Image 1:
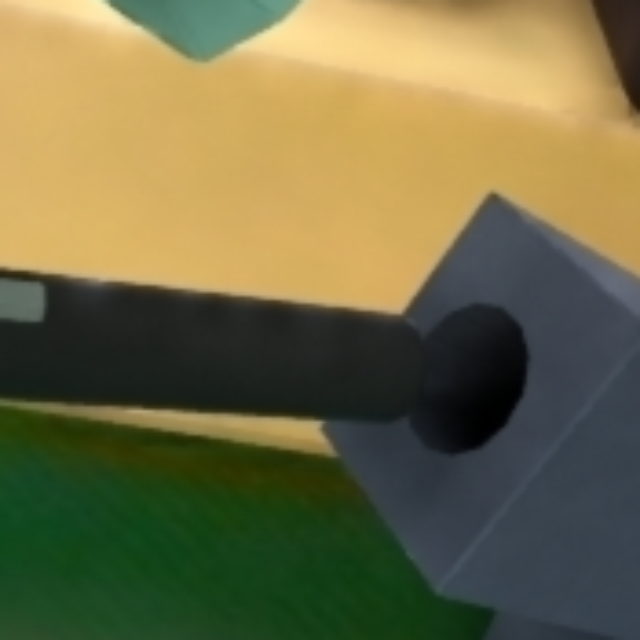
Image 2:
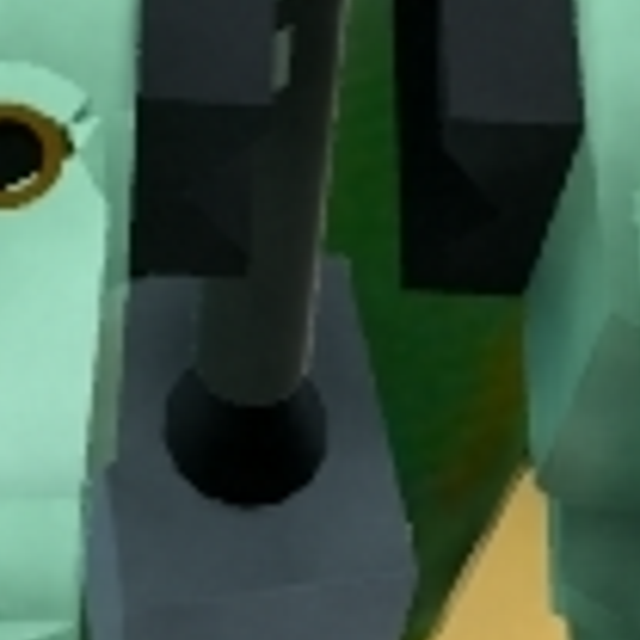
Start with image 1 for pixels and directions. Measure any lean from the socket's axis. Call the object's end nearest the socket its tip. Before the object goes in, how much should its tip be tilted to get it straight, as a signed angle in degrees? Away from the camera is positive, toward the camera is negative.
+9°
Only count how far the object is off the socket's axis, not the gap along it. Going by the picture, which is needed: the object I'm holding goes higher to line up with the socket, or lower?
higher
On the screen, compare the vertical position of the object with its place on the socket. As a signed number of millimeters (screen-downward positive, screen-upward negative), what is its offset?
+1.5 mm
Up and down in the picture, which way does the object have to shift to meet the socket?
Up
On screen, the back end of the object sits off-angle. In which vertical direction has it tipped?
Down
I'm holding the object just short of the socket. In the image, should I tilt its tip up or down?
Down
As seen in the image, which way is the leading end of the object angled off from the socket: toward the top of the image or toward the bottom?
top
